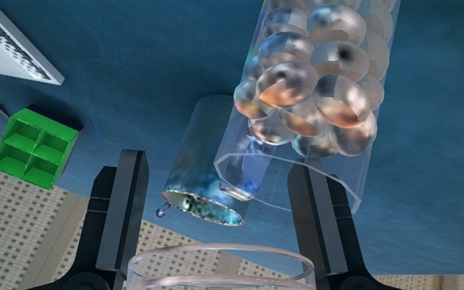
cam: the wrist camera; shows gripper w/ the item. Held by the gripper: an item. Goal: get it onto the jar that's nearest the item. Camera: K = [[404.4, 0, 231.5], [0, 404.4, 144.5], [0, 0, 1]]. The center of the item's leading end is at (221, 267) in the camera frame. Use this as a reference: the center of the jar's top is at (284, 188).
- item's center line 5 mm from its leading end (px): (221, 284)
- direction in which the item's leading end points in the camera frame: [0.01, -0.87, 0.49]
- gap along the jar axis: 30.0 mm
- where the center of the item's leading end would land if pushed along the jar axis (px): (250, 177)
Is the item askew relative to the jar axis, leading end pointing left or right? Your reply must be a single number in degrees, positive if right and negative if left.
-17
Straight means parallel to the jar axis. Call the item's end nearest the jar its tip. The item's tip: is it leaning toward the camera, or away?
away
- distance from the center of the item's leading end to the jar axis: 11.6 mm
